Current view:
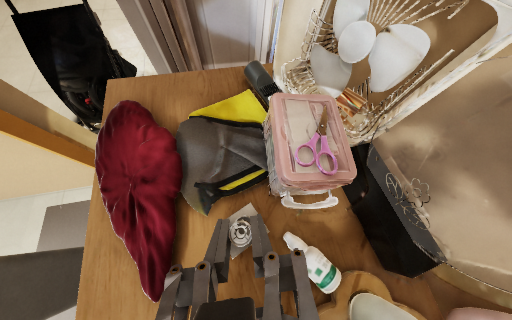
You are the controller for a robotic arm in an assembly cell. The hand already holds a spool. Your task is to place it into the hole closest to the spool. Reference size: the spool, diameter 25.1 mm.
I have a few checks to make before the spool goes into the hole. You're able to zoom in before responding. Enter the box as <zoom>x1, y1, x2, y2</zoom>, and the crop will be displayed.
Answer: <zoom>200, 190, 300, 290</zoom>
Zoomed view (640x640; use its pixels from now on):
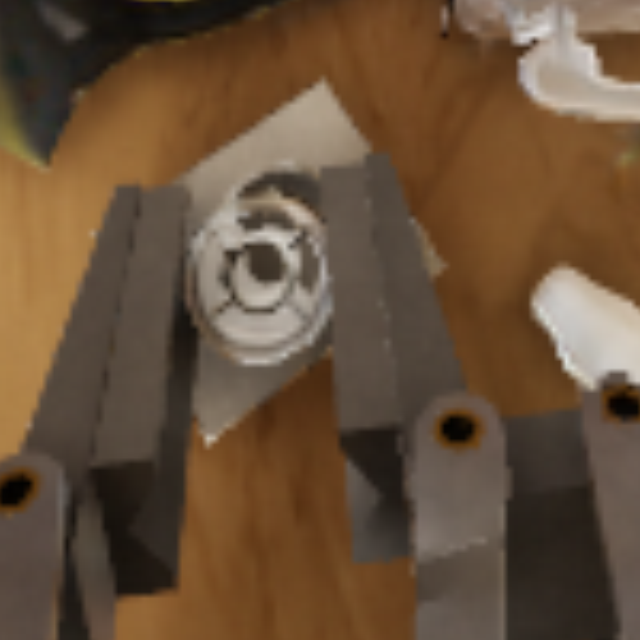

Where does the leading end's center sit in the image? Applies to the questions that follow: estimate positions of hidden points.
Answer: (269, 259)

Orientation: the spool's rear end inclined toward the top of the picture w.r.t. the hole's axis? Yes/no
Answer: No

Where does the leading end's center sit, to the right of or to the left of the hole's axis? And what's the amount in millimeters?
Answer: 2.6 mm left

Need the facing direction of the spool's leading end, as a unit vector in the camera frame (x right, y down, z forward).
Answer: [-0.03, 0.31, 0.95]

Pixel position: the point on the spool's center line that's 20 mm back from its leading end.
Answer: (263, 269)

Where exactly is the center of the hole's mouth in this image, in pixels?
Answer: (284, 235)

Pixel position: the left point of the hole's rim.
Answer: (214, 235)

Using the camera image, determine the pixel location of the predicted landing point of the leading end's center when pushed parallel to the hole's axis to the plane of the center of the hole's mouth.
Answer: (269, 259)

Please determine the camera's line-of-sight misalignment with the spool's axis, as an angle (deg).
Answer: 5

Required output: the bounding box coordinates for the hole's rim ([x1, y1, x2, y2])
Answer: [214, 163, 352, 310]

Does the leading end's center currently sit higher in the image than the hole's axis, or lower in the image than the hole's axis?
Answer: Lower

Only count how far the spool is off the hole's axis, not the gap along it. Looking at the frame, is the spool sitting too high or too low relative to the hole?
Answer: Too low
